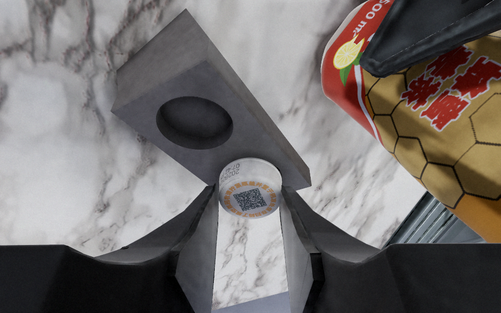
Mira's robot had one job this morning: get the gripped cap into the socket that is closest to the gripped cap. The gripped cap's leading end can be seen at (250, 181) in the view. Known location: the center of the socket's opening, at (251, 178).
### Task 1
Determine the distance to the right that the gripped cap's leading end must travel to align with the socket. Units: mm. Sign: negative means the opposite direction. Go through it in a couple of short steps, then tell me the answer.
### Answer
Leading end at (250, 181), socket at (251, 178)
Gap along the axis ≈ 4.5 mm
Pushed straight in, it lands at (250, 173)
Its miss has a component of 1.2 px to the left
Scale that way ≈ 1.97 px/mm
Offset = 1.2 / 1.97 = 0.6 mm
Answer: 0.6
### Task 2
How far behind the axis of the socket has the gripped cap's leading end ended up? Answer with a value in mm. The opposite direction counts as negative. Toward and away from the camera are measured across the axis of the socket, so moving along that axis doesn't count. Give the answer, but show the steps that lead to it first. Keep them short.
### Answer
Leading end at (250, 181), socket at (251, 178)
Gap along the axis ≈ 4.5 mm
Pushed straight in, it lands at (250, 173)
Its miss has a component of 4.5 px toward the viewer
Scale that way ≈ 1.1 px/mm
Offset = 4.5 / 1.1 = 4.1 mm
Answer: -4.1
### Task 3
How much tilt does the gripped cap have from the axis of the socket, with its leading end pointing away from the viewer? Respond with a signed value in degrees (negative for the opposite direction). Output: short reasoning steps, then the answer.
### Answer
If it were straight, the gripped cap would be seen about 57° from end-on
It's seen about 44° from end-on
Its back end leans 57 - 44 = 13° toward the viewer, so its leading end points away from the viewer
Answer: 13
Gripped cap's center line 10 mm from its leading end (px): (250, 196)
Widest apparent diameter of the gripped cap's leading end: 62 px
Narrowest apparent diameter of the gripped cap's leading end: 45 px
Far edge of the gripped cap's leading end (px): (250, 202)
